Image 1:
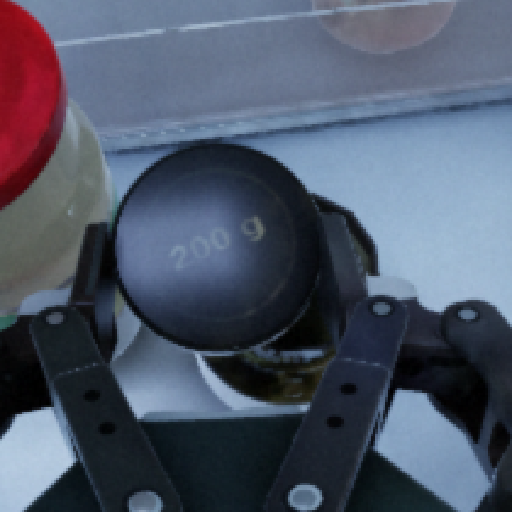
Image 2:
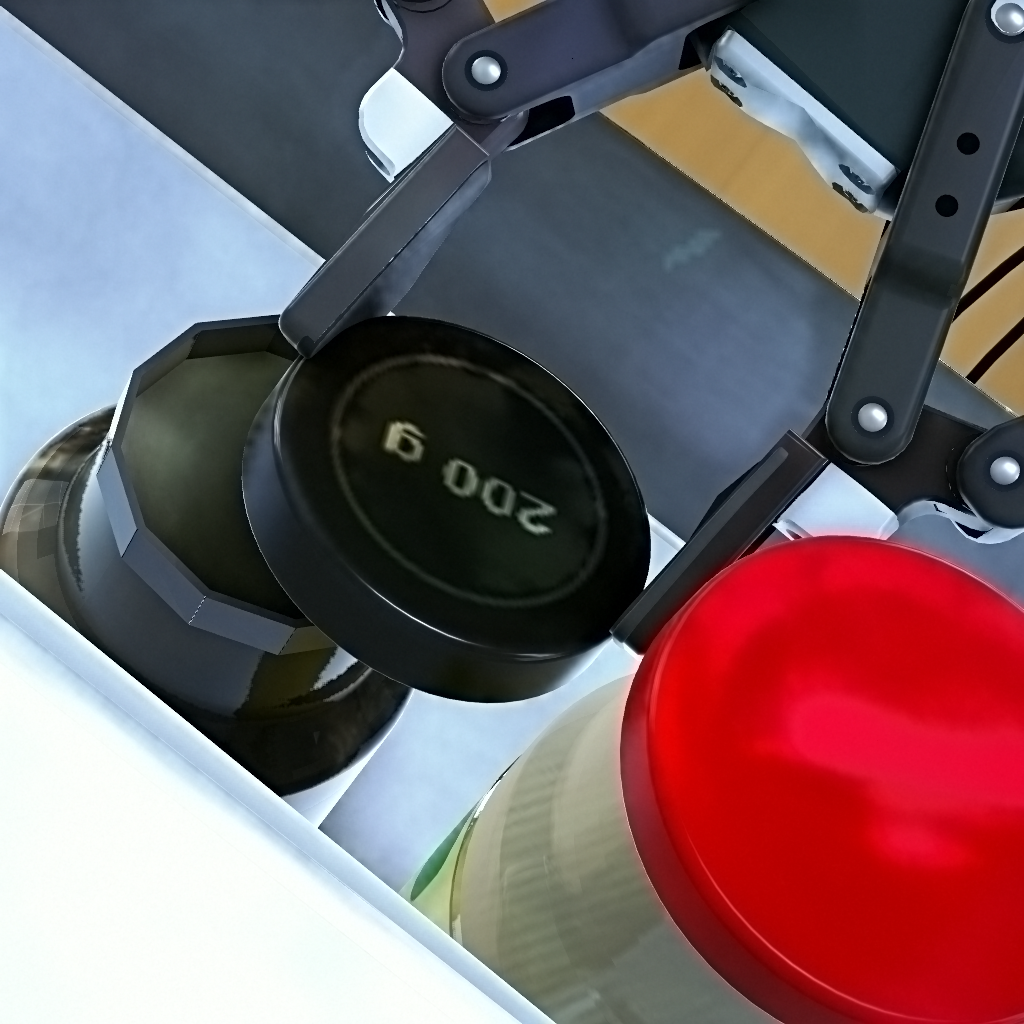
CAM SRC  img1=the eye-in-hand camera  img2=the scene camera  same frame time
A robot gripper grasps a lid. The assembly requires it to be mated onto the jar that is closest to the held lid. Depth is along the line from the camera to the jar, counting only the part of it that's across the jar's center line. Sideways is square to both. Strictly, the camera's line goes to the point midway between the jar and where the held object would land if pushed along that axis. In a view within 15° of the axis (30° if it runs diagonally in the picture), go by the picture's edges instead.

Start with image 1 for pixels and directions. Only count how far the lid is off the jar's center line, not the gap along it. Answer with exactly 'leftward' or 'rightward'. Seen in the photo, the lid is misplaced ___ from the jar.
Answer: leftward
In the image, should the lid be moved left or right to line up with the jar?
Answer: Right
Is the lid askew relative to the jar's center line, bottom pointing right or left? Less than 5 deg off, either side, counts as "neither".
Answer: neither
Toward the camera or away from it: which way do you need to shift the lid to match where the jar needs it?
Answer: Away
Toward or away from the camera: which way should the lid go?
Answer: Away from the camera
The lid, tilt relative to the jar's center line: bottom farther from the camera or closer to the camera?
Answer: farther
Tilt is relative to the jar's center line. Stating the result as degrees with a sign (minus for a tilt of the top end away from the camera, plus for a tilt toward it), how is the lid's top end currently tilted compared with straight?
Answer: +10°
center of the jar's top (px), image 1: (295, 268)
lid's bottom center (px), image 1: (218, 251)
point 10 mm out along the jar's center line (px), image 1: (297, 257)
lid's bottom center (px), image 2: (433, 526)
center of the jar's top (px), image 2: (288, 467)
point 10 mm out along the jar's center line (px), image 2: (308, 433)
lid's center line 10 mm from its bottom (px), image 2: (464, 486)
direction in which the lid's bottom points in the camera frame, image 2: [-0.45, 0.56, 0.69]
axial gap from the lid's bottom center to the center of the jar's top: 15.1 mm
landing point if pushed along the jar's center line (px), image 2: (398, 576)
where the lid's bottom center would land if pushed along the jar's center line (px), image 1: (219, 269)
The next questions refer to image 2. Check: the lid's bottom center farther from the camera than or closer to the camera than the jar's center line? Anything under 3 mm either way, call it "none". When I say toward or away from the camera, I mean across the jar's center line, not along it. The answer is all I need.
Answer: closer
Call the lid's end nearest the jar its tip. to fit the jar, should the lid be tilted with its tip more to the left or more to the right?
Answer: right
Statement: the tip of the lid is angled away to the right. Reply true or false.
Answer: false
